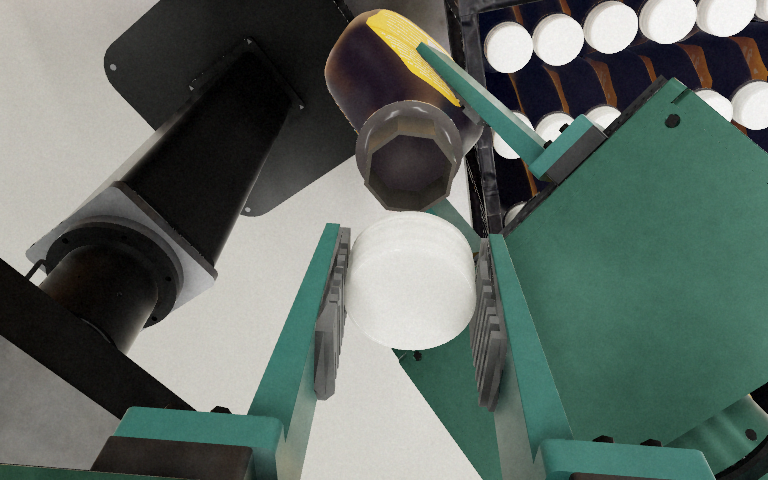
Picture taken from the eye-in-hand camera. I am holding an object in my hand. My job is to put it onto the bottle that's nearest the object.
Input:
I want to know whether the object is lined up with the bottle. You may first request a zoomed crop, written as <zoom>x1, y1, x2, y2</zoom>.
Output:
<zoom>290, 70, 600, 380</zoom>
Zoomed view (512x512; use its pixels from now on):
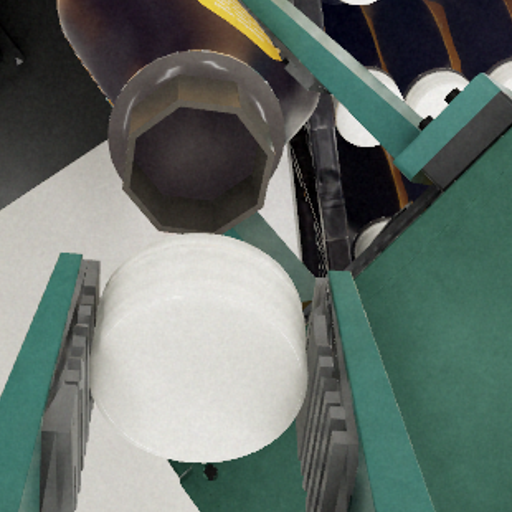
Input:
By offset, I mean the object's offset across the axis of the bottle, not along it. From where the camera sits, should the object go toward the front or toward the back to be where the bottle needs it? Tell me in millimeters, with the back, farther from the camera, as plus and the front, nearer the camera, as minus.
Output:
-15 mm
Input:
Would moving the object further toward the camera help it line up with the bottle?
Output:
Yes
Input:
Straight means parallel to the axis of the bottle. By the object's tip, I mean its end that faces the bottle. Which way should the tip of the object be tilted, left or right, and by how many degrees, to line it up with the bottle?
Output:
Left, 4 degrees
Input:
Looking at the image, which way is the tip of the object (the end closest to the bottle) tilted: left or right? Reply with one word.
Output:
right
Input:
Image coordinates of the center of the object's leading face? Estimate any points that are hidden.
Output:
[200, 319]
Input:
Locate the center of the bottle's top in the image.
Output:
[197, 172]
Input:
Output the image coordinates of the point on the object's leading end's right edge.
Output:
[302, 317]
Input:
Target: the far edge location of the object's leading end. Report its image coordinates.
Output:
[205, 397]
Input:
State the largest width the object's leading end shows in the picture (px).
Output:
203
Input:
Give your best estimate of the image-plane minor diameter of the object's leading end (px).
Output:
165
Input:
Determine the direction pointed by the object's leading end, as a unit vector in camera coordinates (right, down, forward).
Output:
[0.07, -0.54, 0.84]
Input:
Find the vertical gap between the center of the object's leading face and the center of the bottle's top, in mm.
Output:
31
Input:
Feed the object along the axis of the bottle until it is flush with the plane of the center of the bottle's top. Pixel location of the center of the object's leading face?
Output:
[195, 236]
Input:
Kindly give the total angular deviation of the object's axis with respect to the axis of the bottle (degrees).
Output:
4
